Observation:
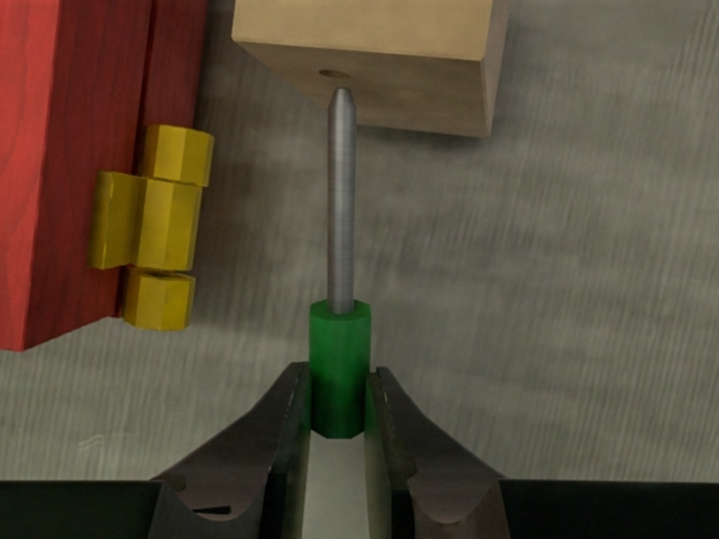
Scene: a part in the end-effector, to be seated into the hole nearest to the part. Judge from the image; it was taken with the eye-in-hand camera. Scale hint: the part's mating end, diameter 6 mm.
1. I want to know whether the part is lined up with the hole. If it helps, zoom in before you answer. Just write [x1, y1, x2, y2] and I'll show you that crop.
[240, 20, 460, 240]
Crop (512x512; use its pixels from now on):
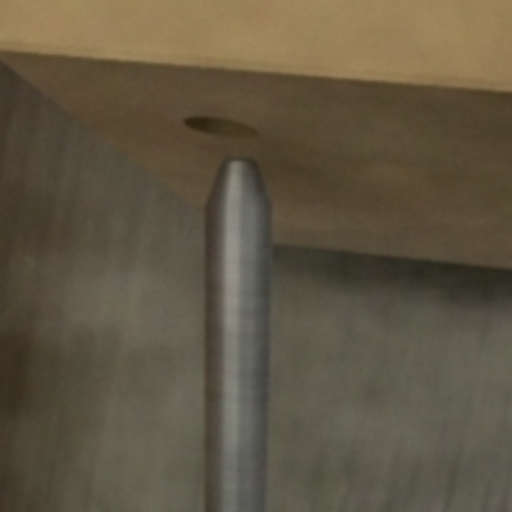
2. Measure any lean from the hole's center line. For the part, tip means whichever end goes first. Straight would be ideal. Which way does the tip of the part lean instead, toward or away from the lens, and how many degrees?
Toward the lens, 13°
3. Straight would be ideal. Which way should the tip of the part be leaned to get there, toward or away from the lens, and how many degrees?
Away from the lens, 13°
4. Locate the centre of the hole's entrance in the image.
[221, 127]
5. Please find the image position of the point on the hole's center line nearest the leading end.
[217, 155]
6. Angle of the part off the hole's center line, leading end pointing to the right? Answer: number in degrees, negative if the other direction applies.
-8
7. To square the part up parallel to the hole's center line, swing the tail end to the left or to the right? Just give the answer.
left
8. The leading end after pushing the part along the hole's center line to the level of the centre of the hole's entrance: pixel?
[243, 129]
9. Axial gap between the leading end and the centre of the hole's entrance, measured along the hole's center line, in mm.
2.4 mm
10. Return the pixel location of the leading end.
[239, 157]
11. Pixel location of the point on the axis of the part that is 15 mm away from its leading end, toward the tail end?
[237, 330]
